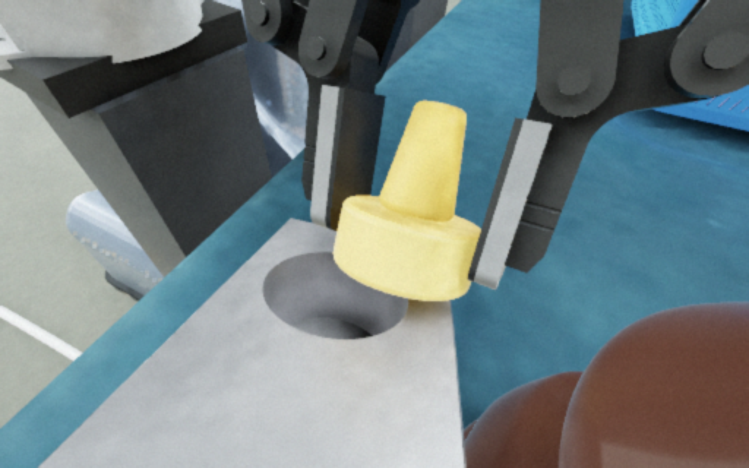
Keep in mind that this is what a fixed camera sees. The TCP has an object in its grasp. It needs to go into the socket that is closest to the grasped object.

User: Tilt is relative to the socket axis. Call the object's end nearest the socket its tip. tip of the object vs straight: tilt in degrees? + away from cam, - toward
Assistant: -10°
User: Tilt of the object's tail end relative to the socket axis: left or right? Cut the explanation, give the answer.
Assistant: Right
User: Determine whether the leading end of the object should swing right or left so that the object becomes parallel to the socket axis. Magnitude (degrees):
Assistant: 2° right
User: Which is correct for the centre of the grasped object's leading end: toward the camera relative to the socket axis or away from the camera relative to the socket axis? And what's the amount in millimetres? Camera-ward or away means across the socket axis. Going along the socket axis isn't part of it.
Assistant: 5.8 mm away
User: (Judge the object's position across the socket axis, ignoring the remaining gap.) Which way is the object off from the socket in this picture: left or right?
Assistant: right
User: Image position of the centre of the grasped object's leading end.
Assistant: [399, 270]
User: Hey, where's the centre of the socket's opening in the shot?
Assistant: [337, 288]
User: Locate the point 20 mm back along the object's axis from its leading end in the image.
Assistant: [417, 202]
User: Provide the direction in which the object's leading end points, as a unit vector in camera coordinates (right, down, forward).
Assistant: [-0.22, 0.94, 0.25]
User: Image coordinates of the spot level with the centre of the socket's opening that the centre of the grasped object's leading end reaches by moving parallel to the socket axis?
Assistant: [395, 288]
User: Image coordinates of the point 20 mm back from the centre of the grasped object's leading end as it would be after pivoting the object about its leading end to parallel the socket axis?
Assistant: [415, 205]
